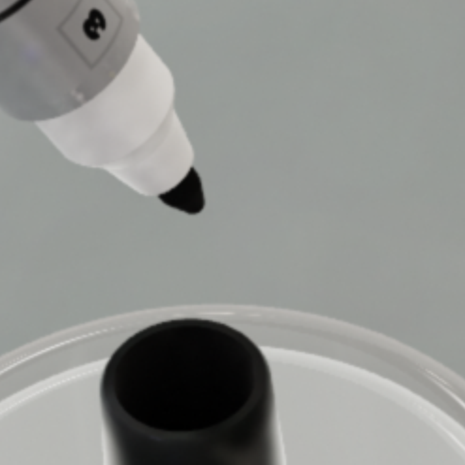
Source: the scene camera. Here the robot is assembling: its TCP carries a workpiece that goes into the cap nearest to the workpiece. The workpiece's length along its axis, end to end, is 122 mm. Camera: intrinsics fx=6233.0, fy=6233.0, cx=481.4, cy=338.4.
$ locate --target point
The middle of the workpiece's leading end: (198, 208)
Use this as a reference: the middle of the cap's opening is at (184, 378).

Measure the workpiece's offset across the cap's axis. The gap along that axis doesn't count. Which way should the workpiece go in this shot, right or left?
It should go left.

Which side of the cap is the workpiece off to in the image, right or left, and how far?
Right, 3.0 mm

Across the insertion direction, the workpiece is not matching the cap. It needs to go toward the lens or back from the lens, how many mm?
Toward the lens, 8.4 mm.

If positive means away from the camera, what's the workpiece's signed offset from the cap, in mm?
+8.4 mm

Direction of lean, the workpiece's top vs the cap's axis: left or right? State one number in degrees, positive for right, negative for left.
-25.5

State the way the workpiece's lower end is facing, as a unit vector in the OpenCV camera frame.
[0.47, 0.57, 0.67]

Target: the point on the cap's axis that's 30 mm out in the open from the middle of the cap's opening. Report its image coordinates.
(159, 155)

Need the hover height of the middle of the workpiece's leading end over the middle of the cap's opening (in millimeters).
13.9

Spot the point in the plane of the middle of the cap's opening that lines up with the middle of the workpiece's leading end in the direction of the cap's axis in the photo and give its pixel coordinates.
(209, 310)
